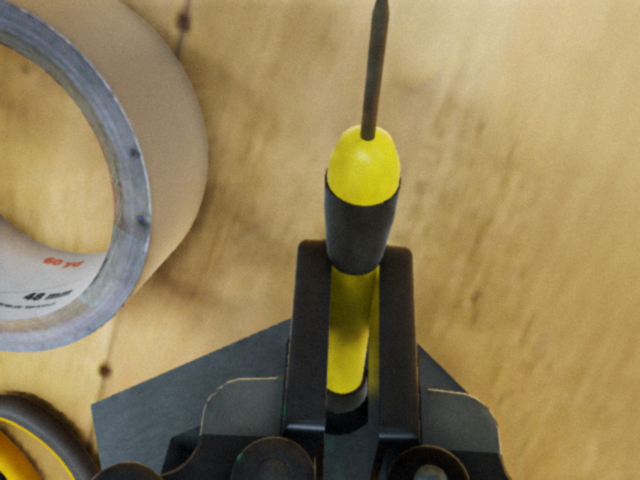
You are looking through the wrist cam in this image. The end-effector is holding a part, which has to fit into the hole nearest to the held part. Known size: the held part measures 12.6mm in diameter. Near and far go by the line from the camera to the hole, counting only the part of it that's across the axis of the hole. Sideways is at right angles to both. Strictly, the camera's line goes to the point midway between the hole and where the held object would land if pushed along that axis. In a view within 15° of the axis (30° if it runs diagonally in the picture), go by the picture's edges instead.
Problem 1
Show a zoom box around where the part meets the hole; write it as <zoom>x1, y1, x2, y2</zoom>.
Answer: <zoom>250, 290, 430, 470</zoom>
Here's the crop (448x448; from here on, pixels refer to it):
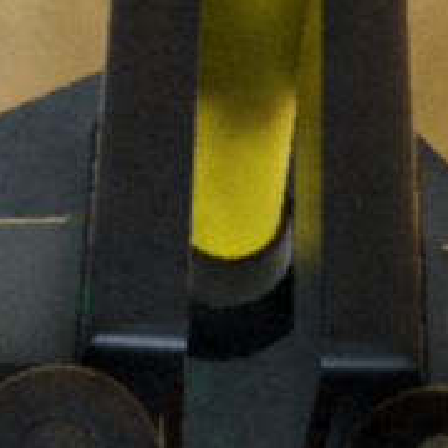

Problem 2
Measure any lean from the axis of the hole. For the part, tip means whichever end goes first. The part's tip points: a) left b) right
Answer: a

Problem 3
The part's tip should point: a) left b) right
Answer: b

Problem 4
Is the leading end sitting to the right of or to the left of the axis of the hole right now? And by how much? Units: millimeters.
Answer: 0 mm

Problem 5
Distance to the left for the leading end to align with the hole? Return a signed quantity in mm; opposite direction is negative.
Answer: 0

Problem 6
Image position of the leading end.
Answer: (223, 252)

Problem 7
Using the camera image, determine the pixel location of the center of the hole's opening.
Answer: (224, 266)

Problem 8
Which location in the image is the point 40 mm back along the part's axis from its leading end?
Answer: (248, 24)

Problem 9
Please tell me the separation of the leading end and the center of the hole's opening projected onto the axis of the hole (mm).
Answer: 3 mm

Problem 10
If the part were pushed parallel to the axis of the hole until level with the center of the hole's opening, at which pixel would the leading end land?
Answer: (229, 265)

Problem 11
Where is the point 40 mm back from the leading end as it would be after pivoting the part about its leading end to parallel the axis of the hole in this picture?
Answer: (122, 39)

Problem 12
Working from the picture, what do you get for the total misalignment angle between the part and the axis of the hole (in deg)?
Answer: 14.0°
